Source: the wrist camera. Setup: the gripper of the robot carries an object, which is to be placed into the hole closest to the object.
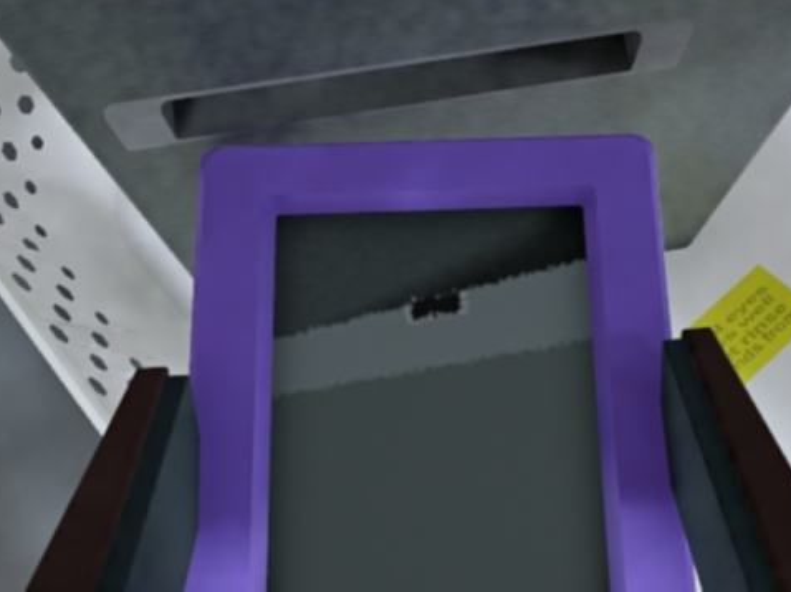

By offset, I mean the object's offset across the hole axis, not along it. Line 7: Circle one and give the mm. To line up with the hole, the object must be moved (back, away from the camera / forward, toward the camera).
Forward, toward the camera, 10 mm

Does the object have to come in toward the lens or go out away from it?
in

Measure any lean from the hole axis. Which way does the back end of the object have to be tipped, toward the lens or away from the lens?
Away from the lens

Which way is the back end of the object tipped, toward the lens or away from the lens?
Toward the lens

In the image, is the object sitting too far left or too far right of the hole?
Right

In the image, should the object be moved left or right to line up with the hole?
Left

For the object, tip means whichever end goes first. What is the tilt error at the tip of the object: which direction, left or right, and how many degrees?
Right, 8°

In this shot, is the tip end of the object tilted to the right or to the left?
It's tilted to the right.

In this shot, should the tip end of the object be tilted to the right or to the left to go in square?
It should be tilted to the left.
